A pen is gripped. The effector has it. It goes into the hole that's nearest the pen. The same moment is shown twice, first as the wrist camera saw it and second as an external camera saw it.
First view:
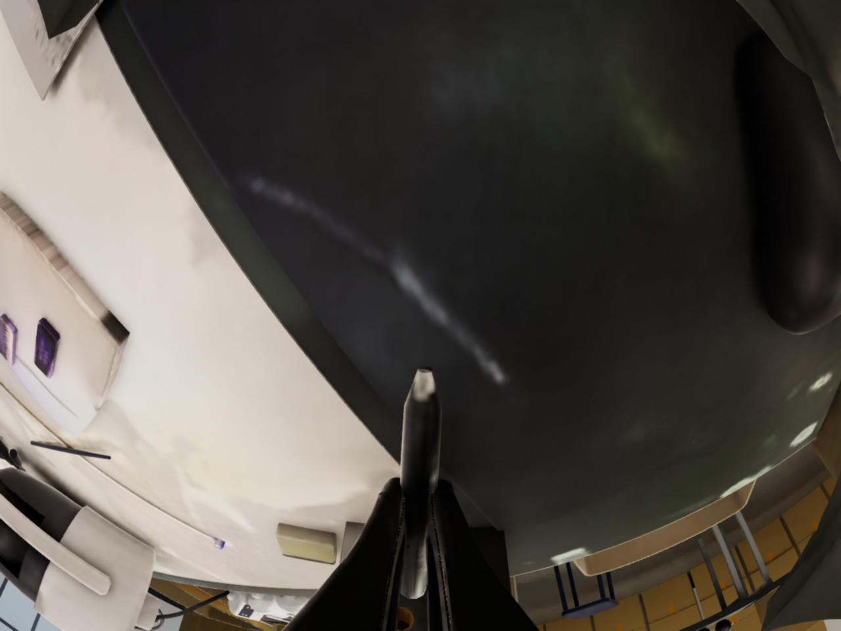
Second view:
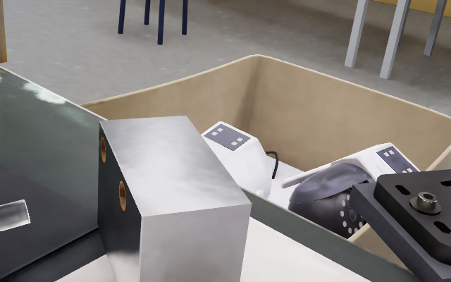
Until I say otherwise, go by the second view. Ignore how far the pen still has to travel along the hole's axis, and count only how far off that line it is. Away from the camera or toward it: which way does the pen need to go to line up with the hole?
toward
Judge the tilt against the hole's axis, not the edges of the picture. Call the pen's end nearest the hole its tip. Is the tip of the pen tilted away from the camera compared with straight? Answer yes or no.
no
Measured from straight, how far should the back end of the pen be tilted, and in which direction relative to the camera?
6°, toward the camera
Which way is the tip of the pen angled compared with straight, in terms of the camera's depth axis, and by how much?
Toward the camera, 6°
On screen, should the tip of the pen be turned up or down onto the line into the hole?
down
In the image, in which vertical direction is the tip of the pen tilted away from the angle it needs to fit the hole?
Up
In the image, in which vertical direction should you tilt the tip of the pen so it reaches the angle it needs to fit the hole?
Down
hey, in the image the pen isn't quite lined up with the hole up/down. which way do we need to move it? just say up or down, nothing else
up
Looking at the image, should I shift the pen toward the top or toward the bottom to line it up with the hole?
Shift it toward the top of the image.
